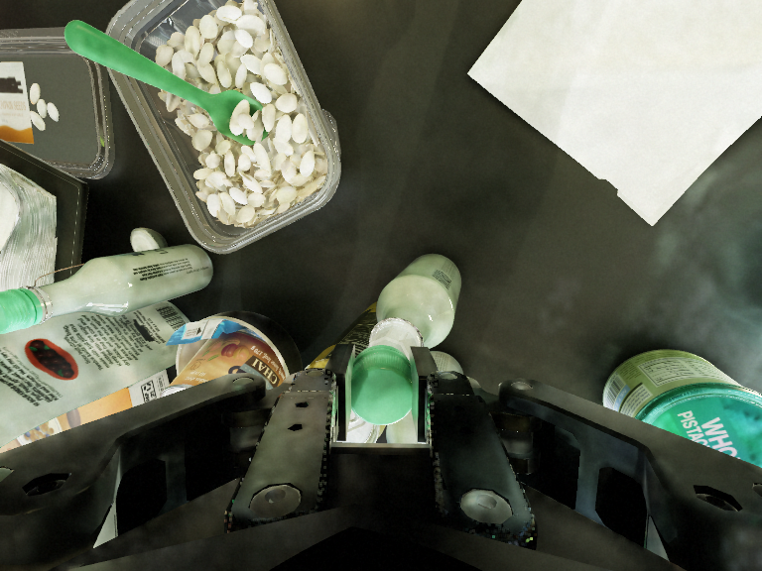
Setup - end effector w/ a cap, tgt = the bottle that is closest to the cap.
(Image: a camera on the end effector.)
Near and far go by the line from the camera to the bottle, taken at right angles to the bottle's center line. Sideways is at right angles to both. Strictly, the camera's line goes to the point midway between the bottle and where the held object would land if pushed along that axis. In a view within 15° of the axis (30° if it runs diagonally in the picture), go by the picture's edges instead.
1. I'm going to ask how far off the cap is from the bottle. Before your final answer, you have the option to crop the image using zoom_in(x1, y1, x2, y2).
zoom_in(330, 330, 430, 430)
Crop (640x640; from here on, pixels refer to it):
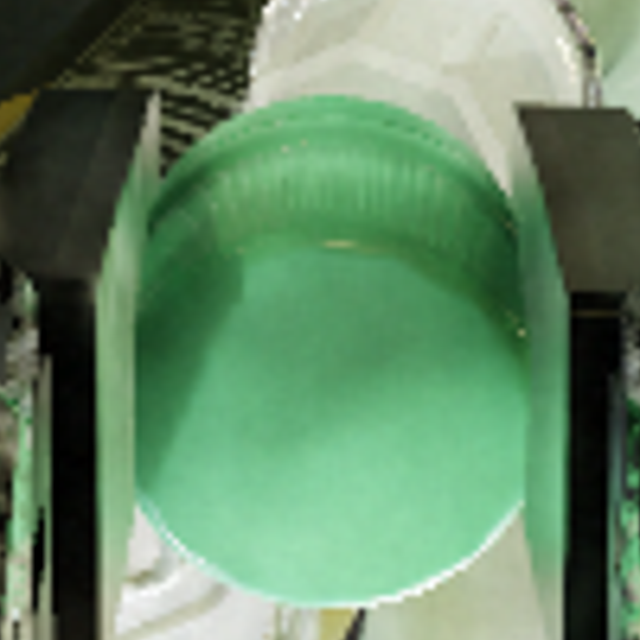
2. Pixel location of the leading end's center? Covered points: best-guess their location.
(331, 271)
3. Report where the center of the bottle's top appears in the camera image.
(369, 185)
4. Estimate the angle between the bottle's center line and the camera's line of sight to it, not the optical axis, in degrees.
29
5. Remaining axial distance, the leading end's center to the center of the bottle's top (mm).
9.7 mm
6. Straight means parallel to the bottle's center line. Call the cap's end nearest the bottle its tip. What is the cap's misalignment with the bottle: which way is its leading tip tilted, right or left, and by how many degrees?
Left, 13 degrees
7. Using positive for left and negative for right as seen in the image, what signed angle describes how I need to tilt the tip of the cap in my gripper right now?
-13°
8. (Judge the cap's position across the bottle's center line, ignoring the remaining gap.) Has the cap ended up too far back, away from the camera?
Yes
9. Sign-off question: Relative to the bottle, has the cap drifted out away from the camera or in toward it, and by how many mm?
Out away from the camera, 1.5 mm
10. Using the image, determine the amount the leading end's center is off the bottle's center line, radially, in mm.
1.7
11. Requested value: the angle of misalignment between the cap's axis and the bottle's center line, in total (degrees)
14
